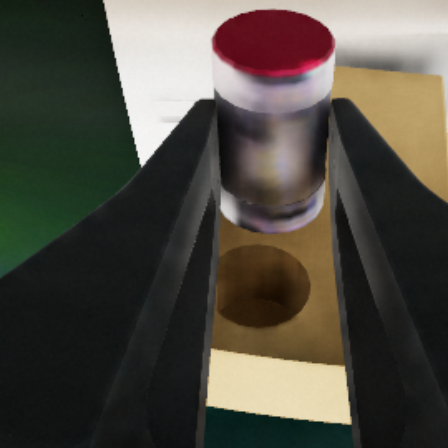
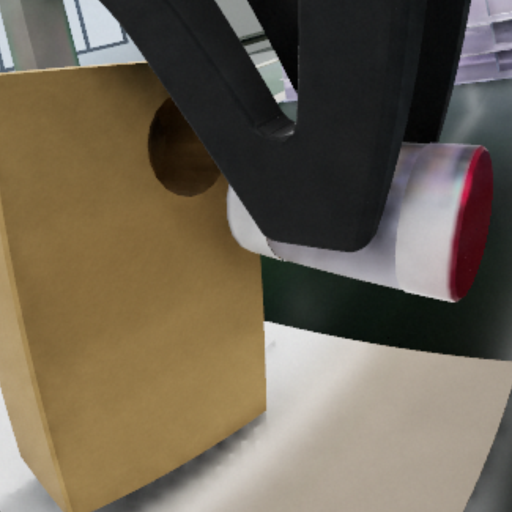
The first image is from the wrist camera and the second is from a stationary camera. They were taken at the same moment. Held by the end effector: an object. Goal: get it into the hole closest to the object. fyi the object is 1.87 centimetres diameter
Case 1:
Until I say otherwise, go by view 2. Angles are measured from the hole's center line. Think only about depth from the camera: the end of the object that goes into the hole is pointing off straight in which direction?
Toward the camera
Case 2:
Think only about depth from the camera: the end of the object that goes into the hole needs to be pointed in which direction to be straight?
Away from the camera
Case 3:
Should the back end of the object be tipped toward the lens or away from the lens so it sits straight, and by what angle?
Toward the lens, 3°
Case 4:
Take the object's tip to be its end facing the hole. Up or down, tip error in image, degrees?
Up 4°
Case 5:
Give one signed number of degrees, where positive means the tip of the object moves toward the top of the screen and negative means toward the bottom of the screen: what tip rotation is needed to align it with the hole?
-4
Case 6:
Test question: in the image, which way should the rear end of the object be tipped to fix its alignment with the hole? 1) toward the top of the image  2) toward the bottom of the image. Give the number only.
1
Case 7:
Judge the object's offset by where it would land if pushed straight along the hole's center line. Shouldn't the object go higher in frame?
Yes
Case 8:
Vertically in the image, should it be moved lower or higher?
Higher
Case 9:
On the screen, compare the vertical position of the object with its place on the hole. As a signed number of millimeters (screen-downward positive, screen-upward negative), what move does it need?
-7.6 mm
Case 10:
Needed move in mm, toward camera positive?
1.2 mm
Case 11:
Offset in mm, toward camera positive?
-1.2 mm
